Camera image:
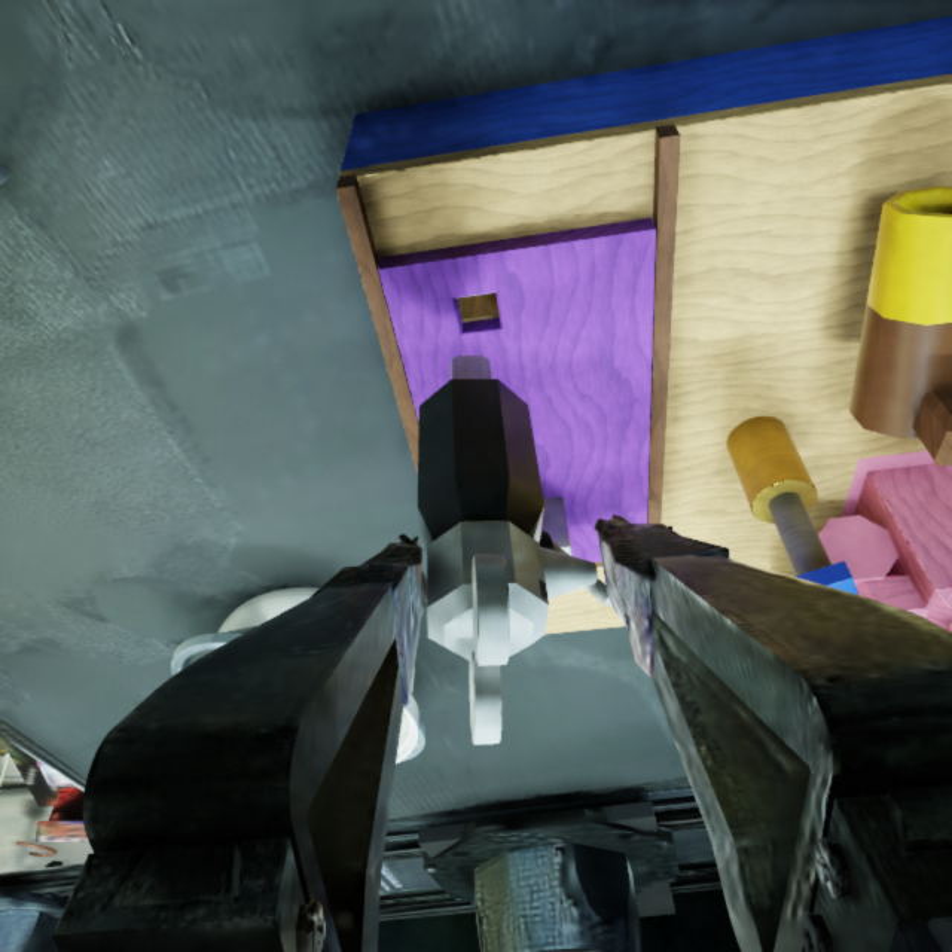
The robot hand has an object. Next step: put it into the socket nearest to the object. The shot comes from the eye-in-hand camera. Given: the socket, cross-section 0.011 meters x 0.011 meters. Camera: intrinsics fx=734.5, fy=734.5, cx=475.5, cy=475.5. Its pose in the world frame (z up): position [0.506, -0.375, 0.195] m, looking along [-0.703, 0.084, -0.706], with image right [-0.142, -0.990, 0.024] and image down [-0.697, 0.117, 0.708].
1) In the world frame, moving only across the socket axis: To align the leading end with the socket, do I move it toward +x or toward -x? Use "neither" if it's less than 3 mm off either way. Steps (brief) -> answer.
Move to the right ≈ 3.1 mm, along [-0.11, -0.99, 0.00]
Move further from the camera ≈ -5.0 mm, along [-0.99, 0.11, 0.00]
x: 3.1 × -0.11 + -5.0 × -0.99 = 4.6 mm
=> +x
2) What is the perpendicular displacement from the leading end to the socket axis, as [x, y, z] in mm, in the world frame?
[4.6, -3.6, 0.0]
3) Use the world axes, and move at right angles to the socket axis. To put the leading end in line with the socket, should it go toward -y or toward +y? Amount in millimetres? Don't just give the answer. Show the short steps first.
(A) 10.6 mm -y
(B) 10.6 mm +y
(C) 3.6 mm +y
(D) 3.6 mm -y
Move to the right ≈ 3.1 mm, along [-0.11, -0.99, 0.00]
Move further from the camera ≈ -5.0 mm, along [-0.99, 0.11, 0.00]
y: 3.1 × -0.99 + -5.0 × 0.11 = -3.6 mm
=> D
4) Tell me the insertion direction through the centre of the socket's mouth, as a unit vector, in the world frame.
[0.00, 0.00, -1.00]
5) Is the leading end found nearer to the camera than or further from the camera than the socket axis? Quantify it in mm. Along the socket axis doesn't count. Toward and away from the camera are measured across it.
Further, 5.0 mm
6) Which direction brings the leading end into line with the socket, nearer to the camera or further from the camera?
Nearer
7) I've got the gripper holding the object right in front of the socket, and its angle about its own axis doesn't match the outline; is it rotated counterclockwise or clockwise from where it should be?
It's rotated 10° clockwise from where it should be.
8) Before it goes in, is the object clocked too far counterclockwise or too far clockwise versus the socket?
clockwise
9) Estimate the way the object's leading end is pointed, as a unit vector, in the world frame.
[-0.04, 0.03, -1.00]
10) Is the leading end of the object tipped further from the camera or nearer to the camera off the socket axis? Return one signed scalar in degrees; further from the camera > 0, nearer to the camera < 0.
2
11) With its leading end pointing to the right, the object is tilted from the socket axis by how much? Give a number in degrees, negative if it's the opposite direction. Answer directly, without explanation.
-1
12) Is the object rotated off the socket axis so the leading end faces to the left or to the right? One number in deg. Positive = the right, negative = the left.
-1
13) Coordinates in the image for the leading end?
(469, 366)
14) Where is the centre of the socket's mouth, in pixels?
(478, 314)
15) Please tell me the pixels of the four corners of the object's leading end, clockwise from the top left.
(454, 353), (485, 353), (484, 378), (454, 379)
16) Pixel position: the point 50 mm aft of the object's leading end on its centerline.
(478, 496)
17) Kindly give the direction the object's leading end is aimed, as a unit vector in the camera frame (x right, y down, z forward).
[-0.05, -0.68, 0.74]
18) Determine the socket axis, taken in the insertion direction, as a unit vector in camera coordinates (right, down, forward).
[-0.02, -0.71, 0.71]
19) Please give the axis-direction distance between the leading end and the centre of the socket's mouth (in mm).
17.2 mm
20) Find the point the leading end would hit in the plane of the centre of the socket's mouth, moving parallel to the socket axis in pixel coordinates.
(468, 330)
